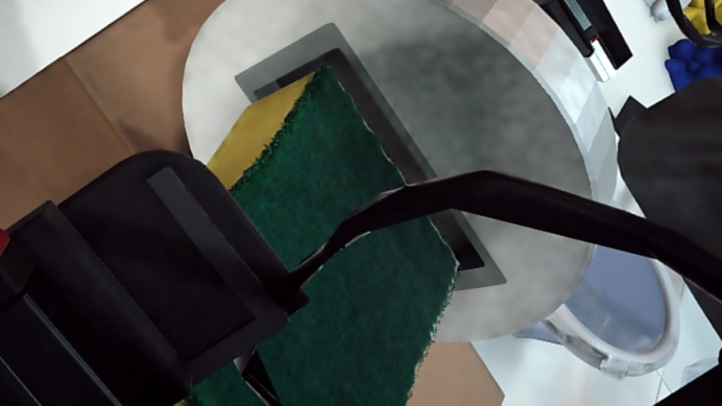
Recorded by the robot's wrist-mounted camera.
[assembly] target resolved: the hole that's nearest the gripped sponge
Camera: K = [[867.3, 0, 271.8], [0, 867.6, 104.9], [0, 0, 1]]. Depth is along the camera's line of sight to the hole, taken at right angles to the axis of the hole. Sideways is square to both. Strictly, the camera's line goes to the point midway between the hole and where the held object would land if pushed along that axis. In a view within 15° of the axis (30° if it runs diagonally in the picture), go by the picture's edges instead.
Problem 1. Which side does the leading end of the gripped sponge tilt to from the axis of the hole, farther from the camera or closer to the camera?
farther
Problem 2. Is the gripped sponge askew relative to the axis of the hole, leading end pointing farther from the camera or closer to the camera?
farther
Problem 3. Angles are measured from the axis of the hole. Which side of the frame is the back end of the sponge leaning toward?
Right
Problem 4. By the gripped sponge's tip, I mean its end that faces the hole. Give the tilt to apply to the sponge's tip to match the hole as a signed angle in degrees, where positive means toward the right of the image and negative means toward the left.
+4°
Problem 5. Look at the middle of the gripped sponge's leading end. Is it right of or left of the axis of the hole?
left
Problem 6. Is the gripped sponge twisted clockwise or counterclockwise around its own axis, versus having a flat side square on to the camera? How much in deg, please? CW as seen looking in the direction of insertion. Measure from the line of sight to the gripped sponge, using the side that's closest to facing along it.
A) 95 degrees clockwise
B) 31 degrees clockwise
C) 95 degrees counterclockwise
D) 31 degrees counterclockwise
B
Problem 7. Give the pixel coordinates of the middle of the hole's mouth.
(366, 175)
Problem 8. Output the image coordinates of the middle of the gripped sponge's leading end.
(355, 180)
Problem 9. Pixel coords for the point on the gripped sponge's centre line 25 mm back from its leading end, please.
(325, 232)
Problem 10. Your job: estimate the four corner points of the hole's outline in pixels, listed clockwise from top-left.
(250, 89), (339, 46), (486, 265), (389, 285)
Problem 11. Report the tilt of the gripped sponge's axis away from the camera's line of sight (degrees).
37
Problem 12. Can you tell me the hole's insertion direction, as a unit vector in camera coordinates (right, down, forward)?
[0.49, -0.52, 0.70]
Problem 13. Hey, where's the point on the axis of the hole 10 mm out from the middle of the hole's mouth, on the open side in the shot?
(351, 196)
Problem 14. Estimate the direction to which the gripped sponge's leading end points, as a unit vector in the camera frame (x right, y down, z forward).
[0.38, -0.46, 0.80]
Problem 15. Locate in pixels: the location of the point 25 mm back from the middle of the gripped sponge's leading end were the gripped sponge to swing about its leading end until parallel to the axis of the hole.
(314, 237)
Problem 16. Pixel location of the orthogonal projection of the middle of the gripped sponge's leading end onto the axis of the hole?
(359, 185)
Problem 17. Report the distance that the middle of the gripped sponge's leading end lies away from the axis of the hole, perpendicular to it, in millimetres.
1.7
